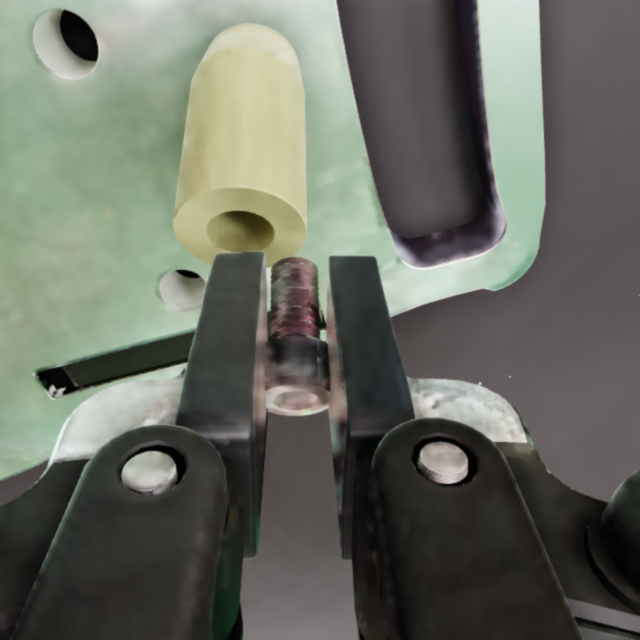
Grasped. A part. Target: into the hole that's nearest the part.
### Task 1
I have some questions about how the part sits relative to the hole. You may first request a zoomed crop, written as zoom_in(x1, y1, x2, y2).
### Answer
zoom_in(190, 140, 510, 460)
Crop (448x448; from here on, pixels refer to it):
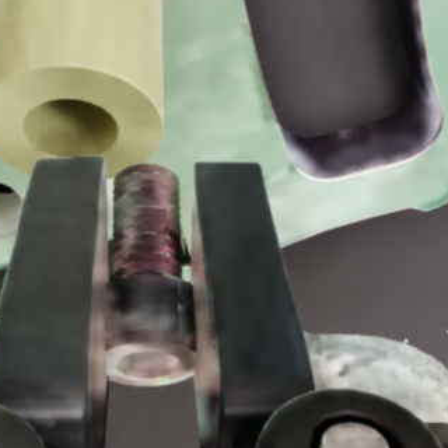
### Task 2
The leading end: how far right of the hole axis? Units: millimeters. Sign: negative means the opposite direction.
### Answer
9.3
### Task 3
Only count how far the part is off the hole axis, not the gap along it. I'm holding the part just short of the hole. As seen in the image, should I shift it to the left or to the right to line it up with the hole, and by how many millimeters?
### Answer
To the left, 9.3 mm
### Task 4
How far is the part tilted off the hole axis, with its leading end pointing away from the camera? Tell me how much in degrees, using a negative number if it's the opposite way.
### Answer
2
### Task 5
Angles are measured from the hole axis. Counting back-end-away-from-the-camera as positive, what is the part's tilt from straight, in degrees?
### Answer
-2 degrees
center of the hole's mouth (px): (71, 130)
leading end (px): (146, 184)
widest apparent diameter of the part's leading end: 66 px
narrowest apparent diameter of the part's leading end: 40 px
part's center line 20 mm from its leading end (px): (147, 334)
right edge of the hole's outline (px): (118, 132)
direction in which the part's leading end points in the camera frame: [-0.03, -0.85, 0.53]
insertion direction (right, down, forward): [-0.03, -0.87, 0.50]
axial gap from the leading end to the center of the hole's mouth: 8.0 mm
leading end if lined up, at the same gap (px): (68, 183)
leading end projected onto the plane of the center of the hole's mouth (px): (146, 131)
